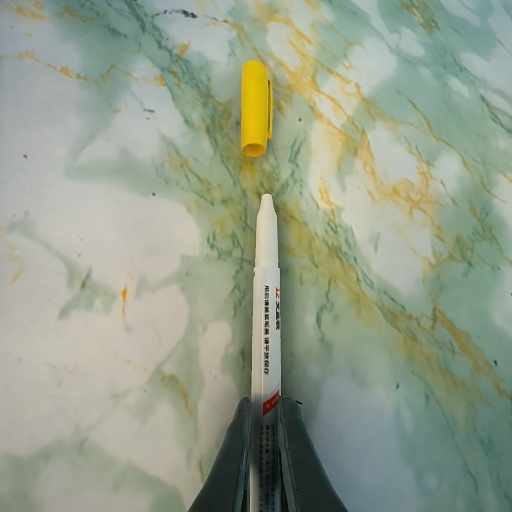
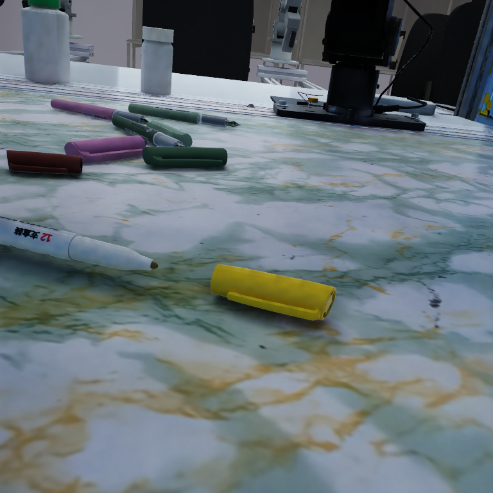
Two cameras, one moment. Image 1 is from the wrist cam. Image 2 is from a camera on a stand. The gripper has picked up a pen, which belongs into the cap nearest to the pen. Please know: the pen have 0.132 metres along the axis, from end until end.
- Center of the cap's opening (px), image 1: [254, 150]
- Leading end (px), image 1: [267, 190]
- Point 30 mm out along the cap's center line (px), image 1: [253, 215]
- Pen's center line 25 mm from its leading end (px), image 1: [266, 249]
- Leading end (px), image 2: [157, 266]
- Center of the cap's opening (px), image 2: [215, 278]
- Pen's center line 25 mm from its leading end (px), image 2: [94, 251]
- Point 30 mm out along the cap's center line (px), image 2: [138, 261]
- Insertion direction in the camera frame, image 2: [0.96, 0.20, -0.21]
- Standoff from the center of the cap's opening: 19.7 mm
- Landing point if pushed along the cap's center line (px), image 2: [210, 278]
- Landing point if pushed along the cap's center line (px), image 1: [267, 148]

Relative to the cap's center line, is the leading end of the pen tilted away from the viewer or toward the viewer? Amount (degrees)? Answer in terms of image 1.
0.4 degrees away

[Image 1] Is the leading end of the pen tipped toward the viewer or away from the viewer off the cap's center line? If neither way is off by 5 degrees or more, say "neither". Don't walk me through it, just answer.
neither

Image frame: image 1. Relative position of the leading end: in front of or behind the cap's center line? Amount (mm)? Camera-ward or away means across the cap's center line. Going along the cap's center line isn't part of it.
1.7 mm in front

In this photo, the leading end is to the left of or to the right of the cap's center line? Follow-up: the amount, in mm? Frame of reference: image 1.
5.6 mm right
